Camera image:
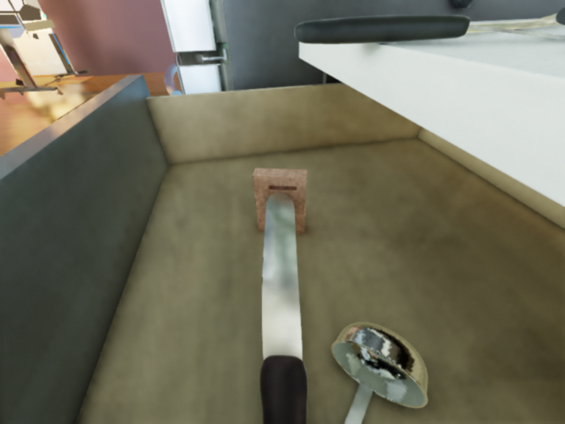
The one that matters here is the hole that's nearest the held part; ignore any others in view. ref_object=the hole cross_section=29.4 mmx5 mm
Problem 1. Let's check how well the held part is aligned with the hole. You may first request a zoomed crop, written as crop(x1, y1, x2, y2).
crop(240, 160, 350, 270)
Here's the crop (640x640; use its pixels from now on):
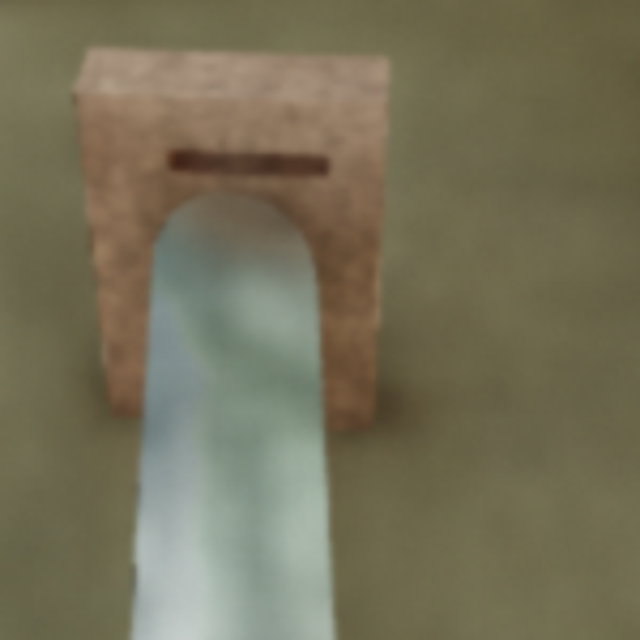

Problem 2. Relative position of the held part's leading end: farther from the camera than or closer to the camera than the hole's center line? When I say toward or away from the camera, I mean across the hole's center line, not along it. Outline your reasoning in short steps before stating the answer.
Leading end at (235, 195), hole at (248, 164)
Gap along the axis ≈ 3.2 mm
Pushed straight in, it lands at (237, 185)
Its miss has a component of 22.6 px farther from the camera
Scale that way ≈ 4.6 px/mm
Offset = 22.6 / 4.6 = 4.9 mm
Answer: Farther

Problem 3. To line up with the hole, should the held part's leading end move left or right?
Right

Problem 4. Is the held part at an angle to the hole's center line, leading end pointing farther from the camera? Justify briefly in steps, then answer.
If it were straight, the held part would be seen about 35° from end-on
It's seen about 42° from end-on
Its back end leans 42 - 35 = 7° farther from the camera, so its leading end points closer to the camera
Answer: No

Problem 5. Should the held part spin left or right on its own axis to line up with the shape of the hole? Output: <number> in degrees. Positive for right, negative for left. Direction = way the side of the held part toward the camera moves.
-13

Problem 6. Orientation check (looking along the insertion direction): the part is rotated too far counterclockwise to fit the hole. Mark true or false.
False

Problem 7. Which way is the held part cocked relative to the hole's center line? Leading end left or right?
Left

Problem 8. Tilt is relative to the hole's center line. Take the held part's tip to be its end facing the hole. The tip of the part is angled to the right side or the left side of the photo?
It is angled to the left side.

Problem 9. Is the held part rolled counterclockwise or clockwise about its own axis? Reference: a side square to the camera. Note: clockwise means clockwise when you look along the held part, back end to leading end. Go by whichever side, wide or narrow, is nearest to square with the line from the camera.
Clockwise
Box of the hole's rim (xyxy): [167, 149, 330, 177]
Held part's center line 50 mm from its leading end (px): (235, 412)
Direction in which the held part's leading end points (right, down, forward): [-0.01, -0.73, 0.69]
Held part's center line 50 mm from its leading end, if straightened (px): (198, 382)
